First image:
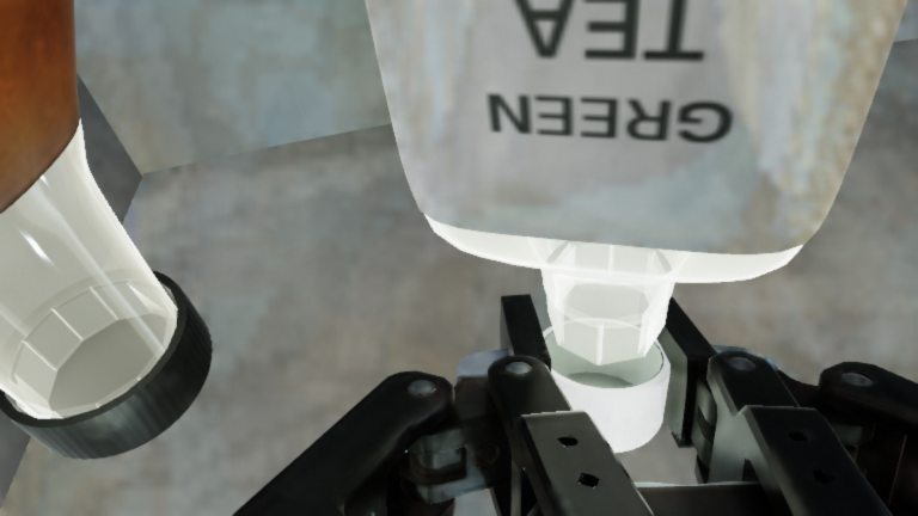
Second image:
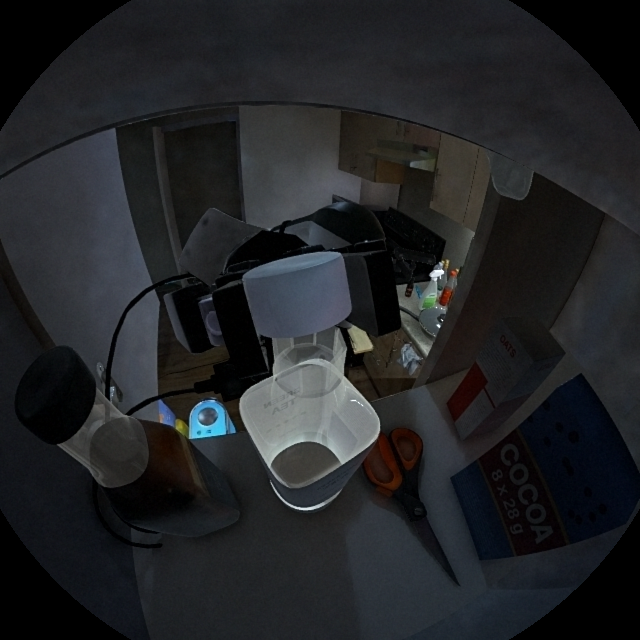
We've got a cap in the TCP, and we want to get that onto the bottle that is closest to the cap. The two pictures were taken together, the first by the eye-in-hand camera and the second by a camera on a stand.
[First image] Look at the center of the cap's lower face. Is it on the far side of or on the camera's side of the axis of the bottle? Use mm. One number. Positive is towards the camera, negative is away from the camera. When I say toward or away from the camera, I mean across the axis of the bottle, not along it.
2.9

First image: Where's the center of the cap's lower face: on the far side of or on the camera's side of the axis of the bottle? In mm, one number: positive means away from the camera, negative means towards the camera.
-2.9

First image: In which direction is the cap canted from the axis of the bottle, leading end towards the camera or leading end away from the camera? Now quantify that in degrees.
away, 23 degrees

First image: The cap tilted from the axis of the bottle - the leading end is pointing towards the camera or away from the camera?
away
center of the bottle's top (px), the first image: (604,317)
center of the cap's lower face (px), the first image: (601,351)
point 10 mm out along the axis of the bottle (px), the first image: (603,343)
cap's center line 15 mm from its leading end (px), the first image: (596,405)
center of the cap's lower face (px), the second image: (303,315)
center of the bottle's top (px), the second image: (308,341)
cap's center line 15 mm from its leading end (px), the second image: (292,268)
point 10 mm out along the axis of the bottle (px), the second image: (308,318)
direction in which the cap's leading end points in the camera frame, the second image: [0.19, 0.91, 0.37]
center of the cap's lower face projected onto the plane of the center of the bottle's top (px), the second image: (303,336)
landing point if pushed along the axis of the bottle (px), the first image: (603,328)
